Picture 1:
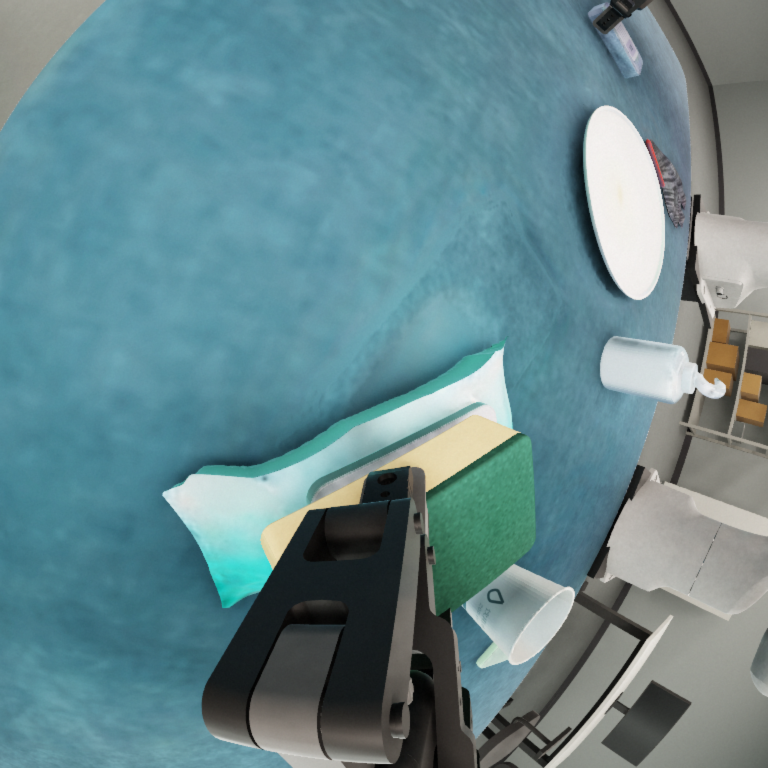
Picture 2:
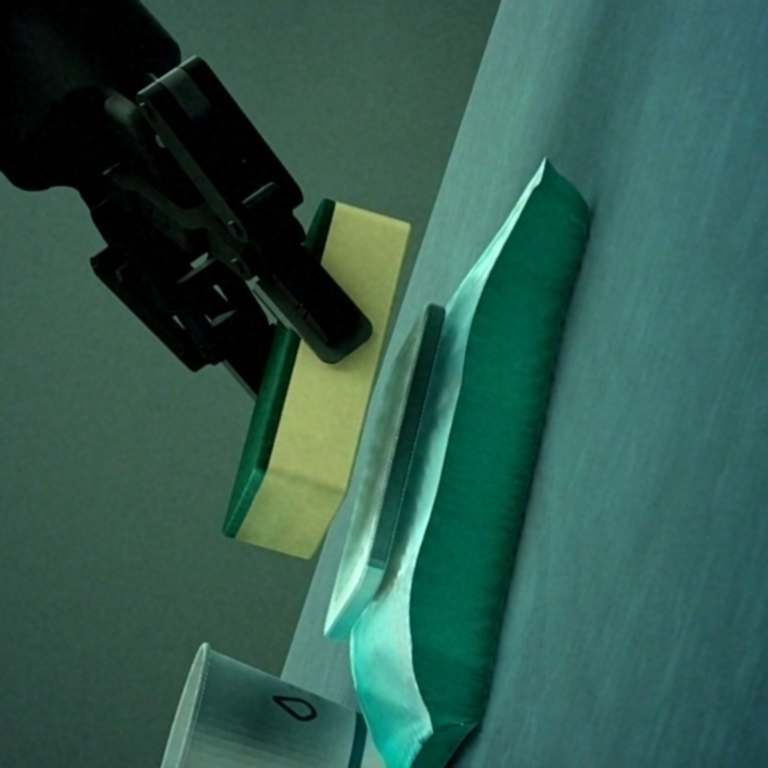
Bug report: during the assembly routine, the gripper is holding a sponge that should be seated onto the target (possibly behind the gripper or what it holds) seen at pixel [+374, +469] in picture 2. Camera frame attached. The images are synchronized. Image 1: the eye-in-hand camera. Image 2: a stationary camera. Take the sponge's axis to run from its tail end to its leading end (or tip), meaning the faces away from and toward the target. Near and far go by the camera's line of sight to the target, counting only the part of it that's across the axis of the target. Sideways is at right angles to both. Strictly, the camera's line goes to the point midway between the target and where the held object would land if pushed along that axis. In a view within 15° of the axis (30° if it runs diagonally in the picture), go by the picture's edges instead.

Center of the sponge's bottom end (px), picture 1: [396, 527]
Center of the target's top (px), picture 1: [427, 502]
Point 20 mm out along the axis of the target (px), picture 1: [453, 521]
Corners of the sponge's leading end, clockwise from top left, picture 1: [252, 530], [478, 410], [492, 518], [315, 630]
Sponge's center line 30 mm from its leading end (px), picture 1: [439, 564]
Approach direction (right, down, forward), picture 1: [-0.51, -0.19, 0.84]
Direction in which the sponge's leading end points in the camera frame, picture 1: [-0.50, -0.19, 0.84]
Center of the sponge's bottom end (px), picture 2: [361, 392]
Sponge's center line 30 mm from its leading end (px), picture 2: [276, 367]
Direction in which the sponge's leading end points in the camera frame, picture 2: [0.95, 0.28, 0.11]
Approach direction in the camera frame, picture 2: [0.95, 0.28, 0.11]
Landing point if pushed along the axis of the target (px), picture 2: [393, 401]
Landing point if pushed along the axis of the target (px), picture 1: [383, 515]
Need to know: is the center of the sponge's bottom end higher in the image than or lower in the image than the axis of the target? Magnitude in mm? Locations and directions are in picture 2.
Higher, 23.8 mm
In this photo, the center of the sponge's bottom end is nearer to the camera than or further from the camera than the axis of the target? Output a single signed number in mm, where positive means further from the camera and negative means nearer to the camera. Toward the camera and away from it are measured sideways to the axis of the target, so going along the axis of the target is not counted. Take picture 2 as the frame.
3.2
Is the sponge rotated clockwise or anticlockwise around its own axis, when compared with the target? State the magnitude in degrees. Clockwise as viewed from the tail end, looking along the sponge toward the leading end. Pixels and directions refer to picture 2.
Anticlockwise, 2 degrees
